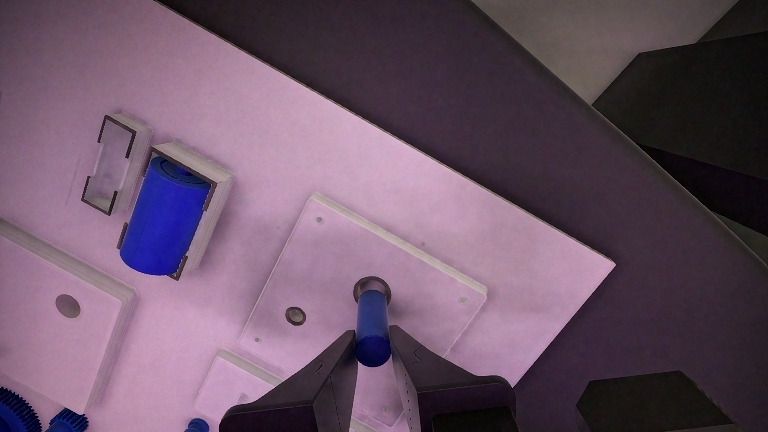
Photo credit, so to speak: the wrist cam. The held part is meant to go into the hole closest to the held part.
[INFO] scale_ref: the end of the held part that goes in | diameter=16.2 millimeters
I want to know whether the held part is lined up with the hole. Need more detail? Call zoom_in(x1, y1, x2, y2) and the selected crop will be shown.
zoom_in(290, 270, 440, 420)
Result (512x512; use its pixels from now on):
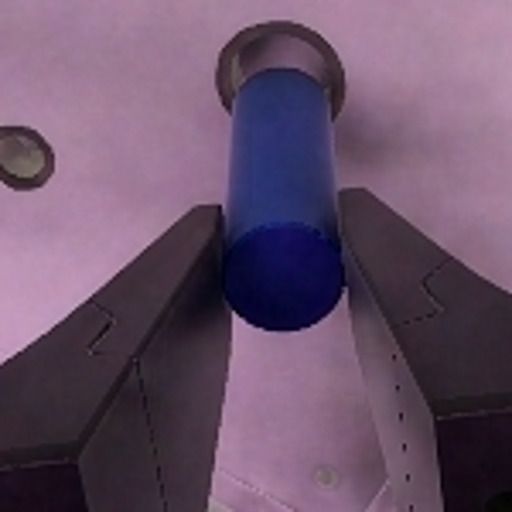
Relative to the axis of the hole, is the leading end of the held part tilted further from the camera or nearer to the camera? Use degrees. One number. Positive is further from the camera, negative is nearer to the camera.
6.7
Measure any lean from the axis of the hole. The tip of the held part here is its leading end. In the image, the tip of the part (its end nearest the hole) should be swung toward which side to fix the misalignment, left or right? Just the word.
right
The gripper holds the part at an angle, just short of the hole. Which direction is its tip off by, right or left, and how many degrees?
Left, 8.1 degrees
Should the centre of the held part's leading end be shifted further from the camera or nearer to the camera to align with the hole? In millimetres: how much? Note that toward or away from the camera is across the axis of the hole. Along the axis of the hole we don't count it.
Nearer, 3.5 mm
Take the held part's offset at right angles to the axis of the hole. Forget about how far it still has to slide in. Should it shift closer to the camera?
Yes
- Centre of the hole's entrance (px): [280, 81]
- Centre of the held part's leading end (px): [280, 111]
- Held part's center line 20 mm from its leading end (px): [282, 169]
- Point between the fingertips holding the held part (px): [293, 216]
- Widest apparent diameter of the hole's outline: 104 px
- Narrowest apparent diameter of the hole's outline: 91 px
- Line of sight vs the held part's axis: 25.4°
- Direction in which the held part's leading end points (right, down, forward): [-0.04, -0.23, 0.97]
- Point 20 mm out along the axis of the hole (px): [259, 144]
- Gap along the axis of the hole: 3.1 mm
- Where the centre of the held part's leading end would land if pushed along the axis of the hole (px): [283, 101]
